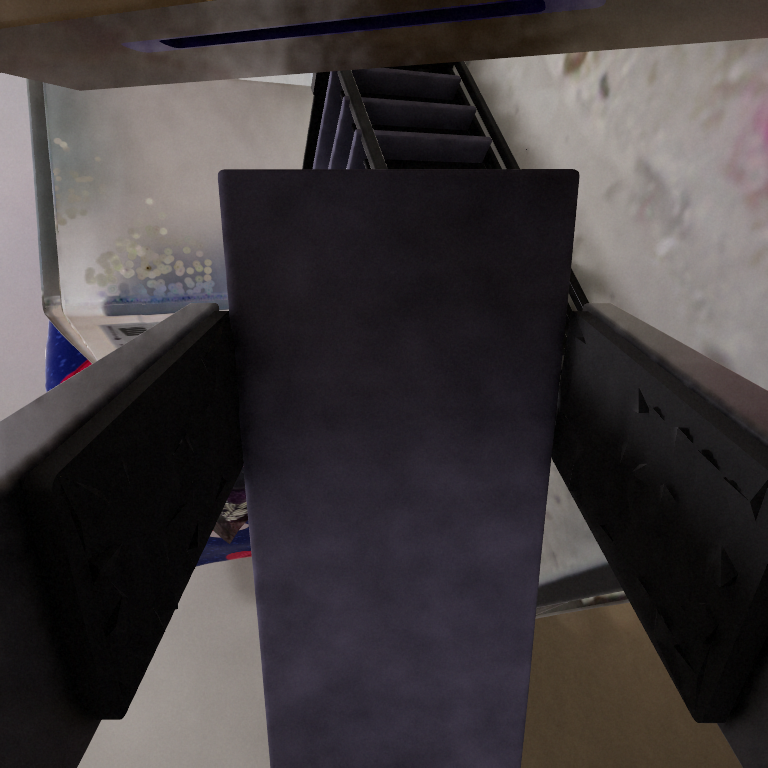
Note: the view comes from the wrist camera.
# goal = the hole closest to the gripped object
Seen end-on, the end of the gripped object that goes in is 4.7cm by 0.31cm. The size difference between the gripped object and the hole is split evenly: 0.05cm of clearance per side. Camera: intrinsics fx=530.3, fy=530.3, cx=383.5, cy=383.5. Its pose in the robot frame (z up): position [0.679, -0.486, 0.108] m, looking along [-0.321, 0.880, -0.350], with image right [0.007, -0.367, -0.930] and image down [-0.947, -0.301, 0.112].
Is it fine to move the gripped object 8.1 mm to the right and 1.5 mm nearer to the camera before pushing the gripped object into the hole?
No. That move goes the wrong way. Roll the gripped object 20° anticlockwise, as seen from its back end. Shift the gripped object 8.1 mm to the left and 1.5 mm nearer to the camera. Then push it straight in.

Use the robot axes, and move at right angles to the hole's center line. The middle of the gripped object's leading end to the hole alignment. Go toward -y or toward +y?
+y

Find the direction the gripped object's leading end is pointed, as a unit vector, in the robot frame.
[1.00, 0.02, 0.00]

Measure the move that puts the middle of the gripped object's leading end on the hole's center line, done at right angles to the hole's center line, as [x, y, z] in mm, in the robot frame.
[0.0, 1.3, 8.1]

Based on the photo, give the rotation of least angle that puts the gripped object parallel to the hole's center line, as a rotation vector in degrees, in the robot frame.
[0, 0, -1]

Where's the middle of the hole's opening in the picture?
(333, 27)

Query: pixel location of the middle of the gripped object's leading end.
(398, 169)

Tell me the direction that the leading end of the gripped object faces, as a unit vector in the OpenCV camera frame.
[0.00, -0.95, -0.30]

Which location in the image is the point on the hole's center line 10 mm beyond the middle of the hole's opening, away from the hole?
(335, 121)

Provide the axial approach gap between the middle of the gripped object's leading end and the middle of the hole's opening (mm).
15.4

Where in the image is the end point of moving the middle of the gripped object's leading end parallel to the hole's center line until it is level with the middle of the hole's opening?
(400, 32)
